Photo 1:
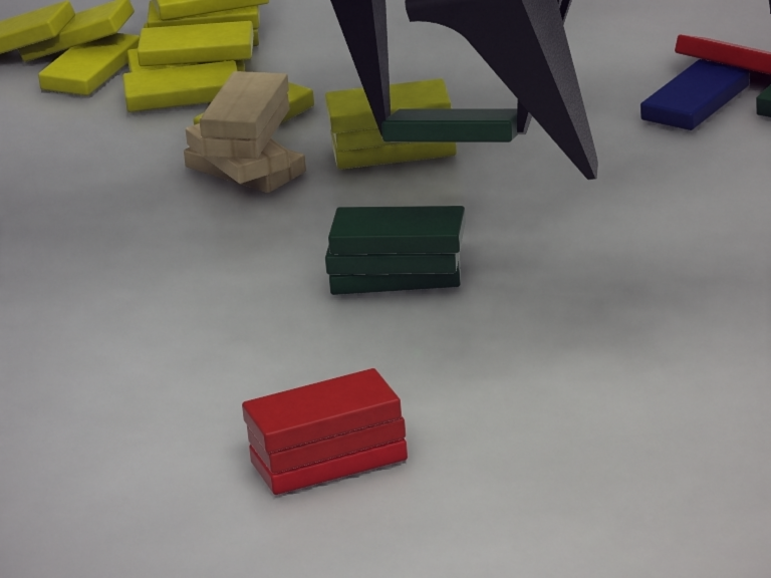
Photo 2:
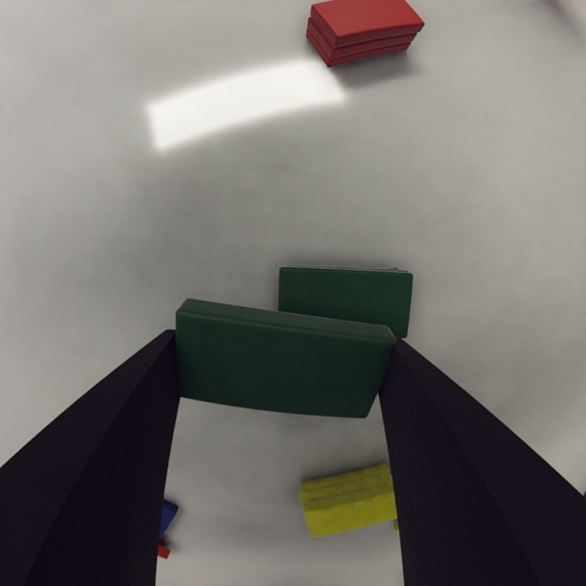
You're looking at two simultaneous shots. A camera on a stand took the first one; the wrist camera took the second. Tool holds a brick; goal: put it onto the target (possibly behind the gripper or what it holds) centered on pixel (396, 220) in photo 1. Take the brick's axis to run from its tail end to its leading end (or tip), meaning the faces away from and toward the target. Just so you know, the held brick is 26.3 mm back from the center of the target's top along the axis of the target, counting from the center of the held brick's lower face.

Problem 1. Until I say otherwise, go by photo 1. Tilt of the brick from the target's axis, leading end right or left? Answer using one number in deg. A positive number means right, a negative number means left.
-2
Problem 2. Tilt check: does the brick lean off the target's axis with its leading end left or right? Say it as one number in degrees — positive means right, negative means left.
-2
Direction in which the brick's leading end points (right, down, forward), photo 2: [-0.03, -0.37, 0.93]
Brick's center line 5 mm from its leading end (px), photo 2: (281,369)
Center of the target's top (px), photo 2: (348,305)
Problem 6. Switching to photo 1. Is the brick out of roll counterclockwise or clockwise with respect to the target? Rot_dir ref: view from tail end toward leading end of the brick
Clockwise
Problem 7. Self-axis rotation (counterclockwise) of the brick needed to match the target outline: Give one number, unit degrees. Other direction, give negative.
7
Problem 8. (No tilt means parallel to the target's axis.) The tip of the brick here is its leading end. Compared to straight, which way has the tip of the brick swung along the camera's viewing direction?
Toward the camera
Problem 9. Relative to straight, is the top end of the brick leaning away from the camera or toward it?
It leans 14 degrees away from the camera.
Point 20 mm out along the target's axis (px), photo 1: (392,164)
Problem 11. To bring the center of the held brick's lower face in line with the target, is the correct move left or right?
Left
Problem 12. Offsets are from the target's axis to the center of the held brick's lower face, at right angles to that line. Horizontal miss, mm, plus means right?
20.4 mm
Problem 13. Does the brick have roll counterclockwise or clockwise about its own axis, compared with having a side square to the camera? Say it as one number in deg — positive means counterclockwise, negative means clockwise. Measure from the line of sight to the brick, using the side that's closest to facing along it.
-14
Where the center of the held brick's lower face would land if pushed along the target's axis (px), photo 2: (282,326)
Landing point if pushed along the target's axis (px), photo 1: (459,209)
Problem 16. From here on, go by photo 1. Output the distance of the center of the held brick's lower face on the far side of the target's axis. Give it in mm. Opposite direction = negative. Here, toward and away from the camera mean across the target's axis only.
4.2
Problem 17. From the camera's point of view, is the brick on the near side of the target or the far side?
The far side.
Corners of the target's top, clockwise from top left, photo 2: (278,265), (415,272), (408,339), (276,338)
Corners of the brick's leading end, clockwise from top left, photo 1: (381,142), (398,129), (525,129), (511,143)
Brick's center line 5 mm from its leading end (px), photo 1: (453,120)
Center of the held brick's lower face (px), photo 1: (454,136)
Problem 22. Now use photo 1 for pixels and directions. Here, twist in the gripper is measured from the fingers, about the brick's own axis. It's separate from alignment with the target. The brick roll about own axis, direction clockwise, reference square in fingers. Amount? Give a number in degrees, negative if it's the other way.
7
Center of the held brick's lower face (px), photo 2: (281,355)
